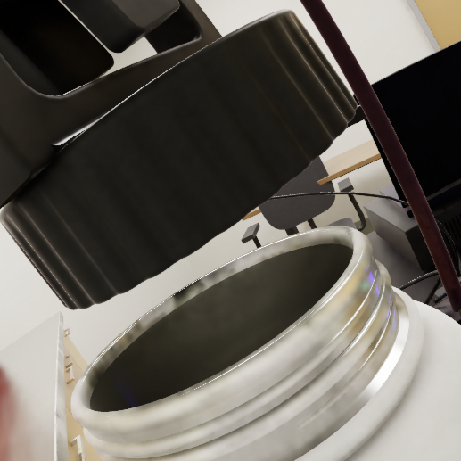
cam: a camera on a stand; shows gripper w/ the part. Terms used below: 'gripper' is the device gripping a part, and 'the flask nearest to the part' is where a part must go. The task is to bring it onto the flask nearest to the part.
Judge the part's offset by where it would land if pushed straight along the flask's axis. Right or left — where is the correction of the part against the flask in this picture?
Left
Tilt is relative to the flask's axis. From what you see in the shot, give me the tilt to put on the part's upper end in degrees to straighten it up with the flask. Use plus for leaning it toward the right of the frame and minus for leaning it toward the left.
5°
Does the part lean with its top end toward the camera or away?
toward
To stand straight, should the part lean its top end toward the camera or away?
away
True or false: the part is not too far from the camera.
False
